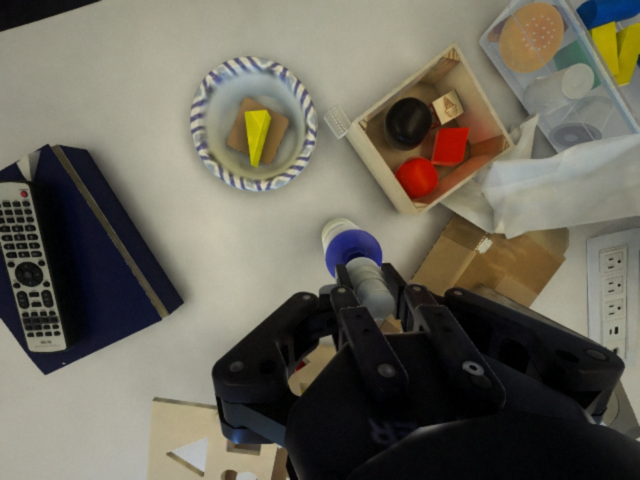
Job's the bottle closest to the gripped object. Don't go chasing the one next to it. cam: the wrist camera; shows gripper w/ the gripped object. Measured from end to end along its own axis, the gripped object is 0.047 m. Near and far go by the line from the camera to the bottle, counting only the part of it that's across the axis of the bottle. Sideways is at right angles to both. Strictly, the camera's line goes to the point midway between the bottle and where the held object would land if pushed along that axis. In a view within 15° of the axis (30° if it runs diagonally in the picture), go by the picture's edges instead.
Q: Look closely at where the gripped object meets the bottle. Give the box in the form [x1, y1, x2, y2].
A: [300, 240, 400, 340]
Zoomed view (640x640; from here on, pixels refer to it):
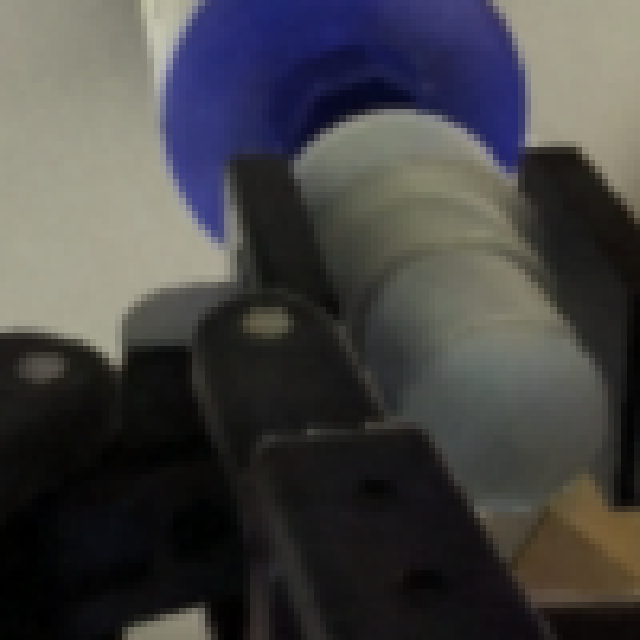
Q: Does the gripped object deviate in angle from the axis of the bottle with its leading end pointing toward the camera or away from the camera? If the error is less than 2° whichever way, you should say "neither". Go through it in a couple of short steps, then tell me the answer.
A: If it were straight, the gripped object would be seen about 22° from end-on
It's seen about 21° from end-on
Its tail end leans 22 - 21 = 1° toward the camera, so its leading end points away from the camera
Answer: neither
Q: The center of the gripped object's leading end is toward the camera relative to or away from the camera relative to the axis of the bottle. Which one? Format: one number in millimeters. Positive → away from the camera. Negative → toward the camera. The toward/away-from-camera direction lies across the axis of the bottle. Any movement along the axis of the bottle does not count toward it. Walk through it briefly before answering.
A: Leading end at (391, 228), bottle at (367, 151)
Gap along the axis ≈ 21.9 mm
Pushed straight on, it lands at (358, 171)
Its miss has a component of 12.6 px away from the camera
Scale that way ≈ 7.61 px/mm
Offset = 12.6 / 7.61 = 1.7 mm
Answer: 1.7
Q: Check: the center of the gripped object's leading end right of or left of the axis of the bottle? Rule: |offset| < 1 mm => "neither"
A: left
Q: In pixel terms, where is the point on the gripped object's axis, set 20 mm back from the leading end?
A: (429, 293)
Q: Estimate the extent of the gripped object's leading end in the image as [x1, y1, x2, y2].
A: [271, 109, 512, 344]
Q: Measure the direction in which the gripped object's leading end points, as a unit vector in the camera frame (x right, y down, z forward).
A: [-0.02, -0.18, 0.98]
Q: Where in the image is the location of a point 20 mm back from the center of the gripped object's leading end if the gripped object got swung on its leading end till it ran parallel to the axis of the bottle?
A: (428, 294)
